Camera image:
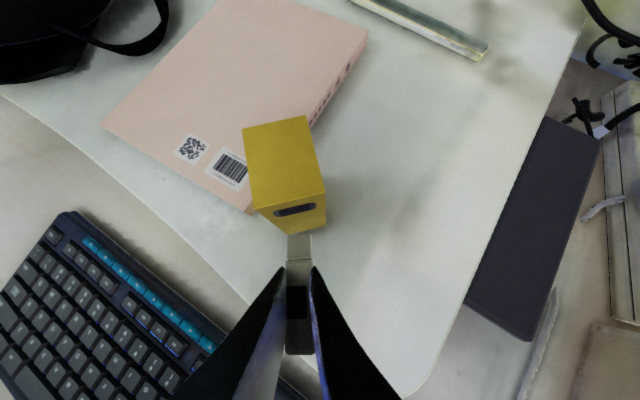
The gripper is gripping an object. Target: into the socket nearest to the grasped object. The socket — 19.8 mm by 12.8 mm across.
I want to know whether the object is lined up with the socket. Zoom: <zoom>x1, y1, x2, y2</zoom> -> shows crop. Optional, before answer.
<zoom>240, 160, 430, 350</zoom>
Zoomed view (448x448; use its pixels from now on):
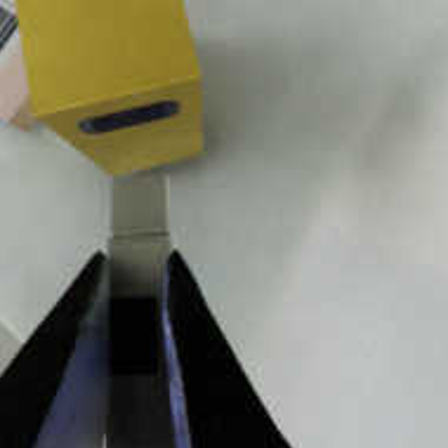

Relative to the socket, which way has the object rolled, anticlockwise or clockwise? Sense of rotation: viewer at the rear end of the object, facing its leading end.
anticlockwise

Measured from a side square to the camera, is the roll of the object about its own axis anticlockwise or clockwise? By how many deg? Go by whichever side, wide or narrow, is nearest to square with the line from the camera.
14° anticlockwise

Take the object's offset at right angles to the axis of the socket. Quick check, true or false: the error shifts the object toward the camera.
False

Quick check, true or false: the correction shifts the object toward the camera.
True

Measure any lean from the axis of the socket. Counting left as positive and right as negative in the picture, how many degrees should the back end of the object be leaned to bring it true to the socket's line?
-11°
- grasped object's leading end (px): (140, 177)
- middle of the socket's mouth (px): (130, 118)
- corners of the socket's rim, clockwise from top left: (78, 121), (173, 99), (176, 115), (92, 135)
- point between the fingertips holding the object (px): (141, 274)
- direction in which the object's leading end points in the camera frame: [-0.04, -0.94, 0.33]

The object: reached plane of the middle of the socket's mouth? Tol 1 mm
no
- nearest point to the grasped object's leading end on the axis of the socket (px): (142, 173)
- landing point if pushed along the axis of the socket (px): (129, 124)
